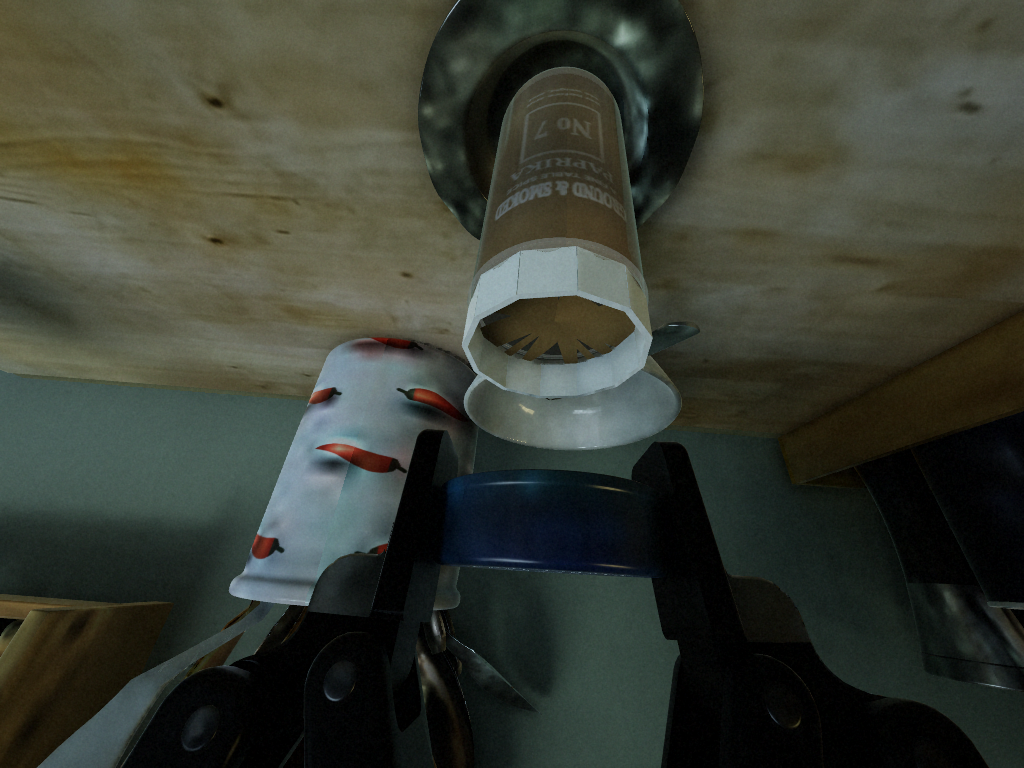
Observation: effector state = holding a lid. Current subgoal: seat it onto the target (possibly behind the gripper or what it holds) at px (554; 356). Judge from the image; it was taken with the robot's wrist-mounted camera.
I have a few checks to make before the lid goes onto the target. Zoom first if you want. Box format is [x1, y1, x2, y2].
[400, 150, 900, 650]
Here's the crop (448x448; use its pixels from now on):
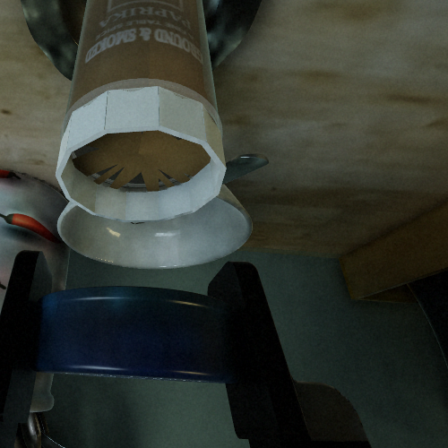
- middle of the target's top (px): (138, 185)
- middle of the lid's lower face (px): (131, 311)
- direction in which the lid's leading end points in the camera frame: [0.05, -0.88, 0.48]
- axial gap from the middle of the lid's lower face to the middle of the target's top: 30.5 mm
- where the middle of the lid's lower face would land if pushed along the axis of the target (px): (133, 214)
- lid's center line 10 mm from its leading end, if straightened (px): (130, 350)
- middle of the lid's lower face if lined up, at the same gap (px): (136, 295)
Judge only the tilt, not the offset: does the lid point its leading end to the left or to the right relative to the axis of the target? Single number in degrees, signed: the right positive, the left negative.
-1
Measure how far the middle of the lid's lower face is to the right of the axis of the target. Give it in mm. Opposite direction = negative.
-1.2
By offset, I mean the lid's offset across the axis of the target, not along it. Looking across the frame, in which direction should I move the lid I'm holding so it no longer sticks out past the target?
To the right.
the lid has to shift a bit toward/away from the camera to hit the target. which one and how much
toward, 16.8 mm
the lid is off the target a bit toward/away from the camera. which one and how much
away, 16.8 mm
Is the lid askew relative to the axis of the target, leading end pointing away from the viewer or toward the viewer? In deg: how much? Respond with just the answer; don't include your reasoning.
1° toward
